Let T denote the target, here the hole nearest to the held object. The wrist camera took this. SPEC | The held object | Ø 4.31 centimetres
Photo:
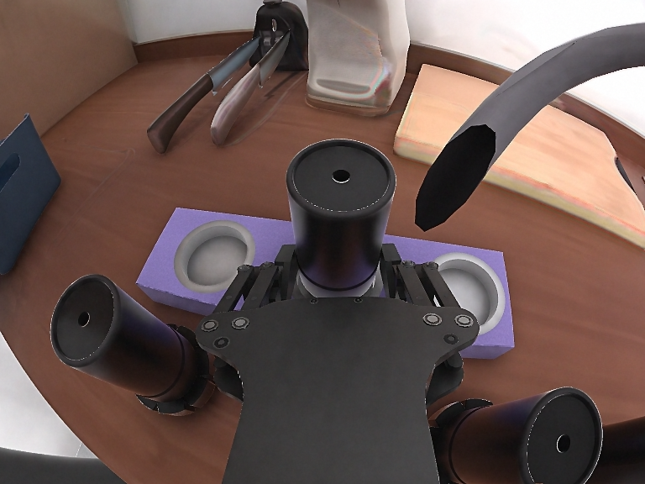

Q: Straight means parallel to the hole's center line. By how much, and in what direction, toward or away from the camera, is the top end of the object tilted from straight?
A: 4° toward the camera
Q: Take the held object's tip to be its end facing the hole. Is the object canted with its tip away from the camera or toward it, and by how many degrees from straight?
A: Tip away from the camera, 4°
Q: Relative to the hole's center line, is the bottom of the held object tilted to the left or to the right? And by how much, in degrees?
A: 0°
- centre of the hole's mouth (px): [335, 273]
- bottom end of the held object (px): [337, 267]
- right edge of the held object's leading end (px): [375, 269]
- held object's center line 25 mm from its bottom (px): [338, 244]
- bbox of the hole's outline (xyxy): [296, 241, 375, 310]
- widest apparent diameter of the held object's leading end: 76 px
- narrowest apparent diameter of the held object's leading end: 68 px
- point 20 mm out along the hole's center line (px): [336, 255]
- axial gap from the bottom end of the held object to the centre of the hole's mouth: 7.1 mm
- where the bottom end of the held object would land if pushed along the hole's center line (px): [336, 274]
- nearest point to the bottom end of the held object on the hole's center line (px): [336, 267]
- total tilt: 4°
